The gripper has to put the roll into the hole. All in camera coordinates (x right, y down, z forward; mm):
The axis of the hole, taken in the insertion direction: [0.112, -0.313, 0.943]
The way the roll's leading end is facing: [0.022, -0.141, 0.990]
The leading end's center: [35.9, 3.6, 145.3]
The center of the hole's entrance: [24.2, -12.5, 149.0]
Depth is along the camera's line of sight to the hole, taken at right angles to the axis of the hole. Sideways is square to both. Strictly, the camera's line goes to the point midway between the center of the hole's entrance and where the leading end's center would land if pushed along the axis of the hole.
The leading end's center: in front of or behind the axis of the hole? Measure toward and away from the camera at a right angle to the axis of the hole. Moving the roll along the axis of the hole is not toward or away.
behind
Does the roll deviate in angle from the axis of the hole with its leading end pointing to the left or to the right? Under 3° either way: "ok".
left
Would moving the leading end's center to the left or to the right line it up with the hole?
left
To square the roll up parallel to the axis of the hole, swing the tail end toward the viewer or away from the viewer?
away
